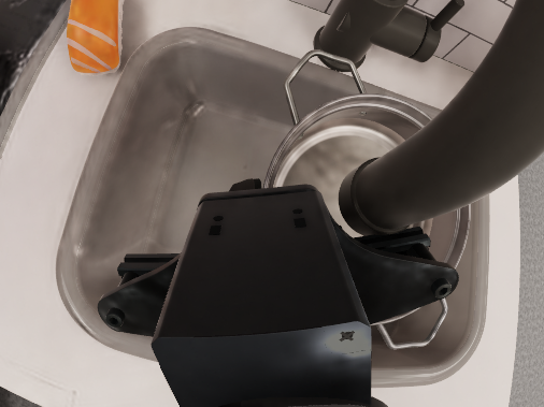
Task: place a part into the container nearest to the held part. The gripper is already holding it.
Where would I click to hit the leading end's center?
(351, 208)
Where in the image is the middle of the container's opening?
(317, 213)
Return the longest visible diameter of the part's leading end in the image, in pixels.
167 px
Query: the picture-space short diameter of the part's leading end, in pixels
155 px
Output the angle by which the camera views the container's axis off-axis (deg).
21°
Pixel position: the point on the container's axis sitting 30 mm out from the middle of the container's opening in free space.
(338, 202)
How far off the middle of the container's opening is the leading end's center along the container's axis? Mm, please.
18.5 mm
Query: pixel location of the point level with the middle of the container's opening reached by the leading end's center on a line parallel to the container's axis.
(337, 214)
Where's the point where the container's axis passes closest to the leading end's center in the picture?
(329, 207)
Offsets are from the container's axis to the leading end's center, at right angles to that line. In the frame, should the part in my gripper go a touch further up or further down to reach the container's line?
up
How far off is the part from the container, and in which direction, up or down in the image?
5.1 mm down
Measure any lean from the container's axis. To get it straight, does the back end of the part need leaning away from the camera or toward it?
Away from the camera
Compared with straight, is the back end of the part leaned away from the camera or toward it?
Toward the camera
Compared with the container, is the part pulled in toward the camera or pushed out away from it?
Pushed out
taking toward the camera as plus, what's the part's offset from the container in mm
-10.1 mm
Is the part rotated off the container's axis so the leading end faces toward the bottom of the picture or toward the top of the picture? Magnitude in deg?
up, 10°
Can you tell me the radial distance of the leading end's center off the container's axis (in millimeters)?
11.3 mm
